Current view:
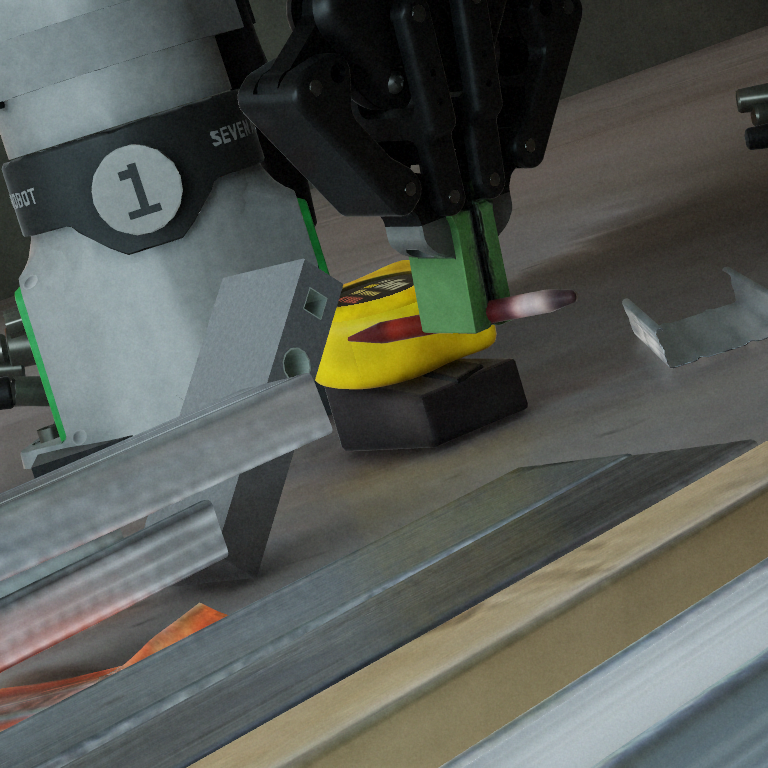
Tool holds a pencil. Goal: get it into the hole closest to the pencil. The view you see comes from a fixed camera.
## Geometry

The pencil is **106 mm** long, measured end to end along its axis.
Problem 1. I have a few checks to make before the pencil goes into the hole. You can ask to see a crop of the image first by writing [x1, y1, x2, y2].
[260, 250, 430, 420]
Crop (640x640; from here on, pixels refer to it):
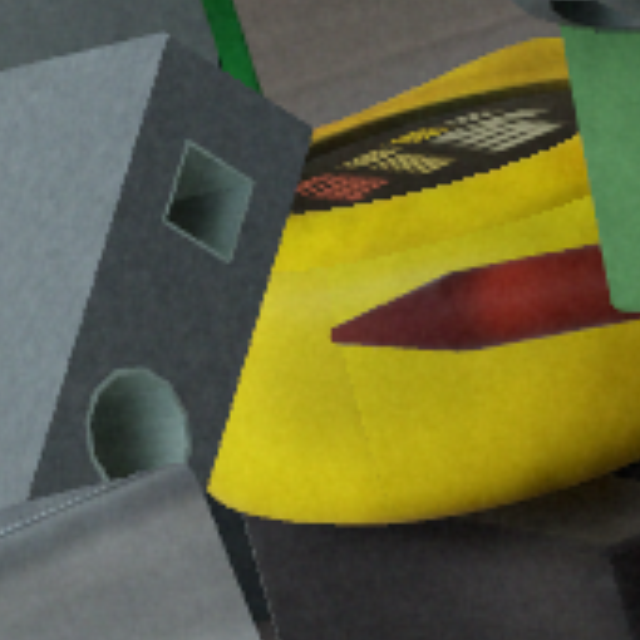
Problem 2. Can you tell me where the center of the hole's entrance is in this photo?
(138, 434)
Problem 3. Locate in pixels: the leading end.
(332, 336)
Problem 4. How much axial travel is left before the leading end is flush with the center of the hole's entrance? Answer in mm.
27.3 mm
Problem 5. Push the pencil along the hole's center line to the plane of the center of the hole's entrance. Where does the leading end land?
(133, 376)
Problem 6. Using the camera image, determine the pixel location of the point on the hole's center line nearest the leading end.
(338, 395)
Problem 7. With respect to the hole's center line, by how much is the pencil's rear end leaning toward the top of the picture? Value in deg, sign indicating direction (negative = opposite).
0
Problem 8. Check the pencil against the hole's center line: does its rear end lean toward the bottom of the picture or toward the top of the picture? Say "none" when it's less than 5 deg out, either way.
none
